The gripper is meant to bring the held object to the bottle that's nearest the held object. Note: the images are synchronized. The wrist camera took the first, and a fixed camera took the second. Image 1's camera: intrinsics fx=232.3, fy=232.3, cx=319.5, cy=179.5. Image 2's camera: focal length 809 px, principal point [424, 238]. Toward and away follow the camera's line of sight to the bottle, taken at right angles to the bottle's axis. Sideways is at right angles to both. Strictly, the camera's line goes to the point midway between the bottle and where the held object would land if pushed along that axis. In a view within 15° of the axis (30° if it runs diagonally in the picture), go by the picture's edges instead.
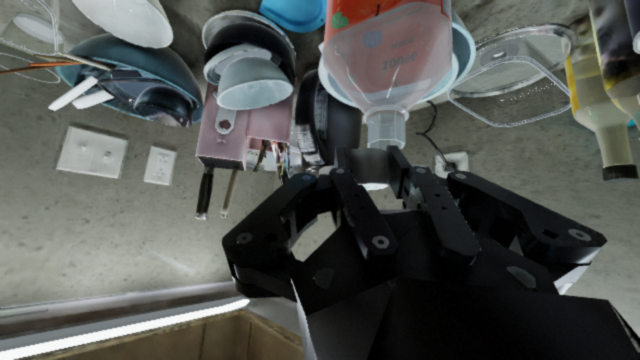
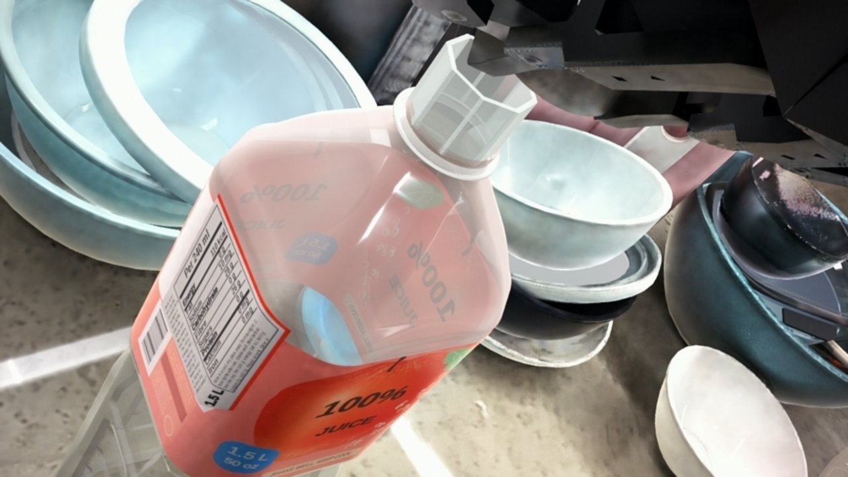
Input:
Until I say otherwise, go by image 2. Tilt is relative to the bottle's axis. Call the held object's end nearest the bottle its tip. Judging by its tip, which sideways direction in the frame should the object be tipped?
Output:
Left

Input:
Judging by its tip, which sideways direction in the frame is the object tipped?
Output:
Right

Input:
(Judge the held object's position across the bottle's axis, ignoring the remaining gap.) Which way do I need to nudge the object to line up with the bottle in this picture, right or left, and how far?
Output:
Left, 12.2 mm

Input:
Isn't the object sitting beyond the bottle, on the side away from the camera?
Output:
Yes

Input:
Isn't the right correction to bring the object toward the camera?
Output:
Yes

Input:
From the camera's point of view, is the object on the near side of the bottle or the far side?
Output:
The far side.
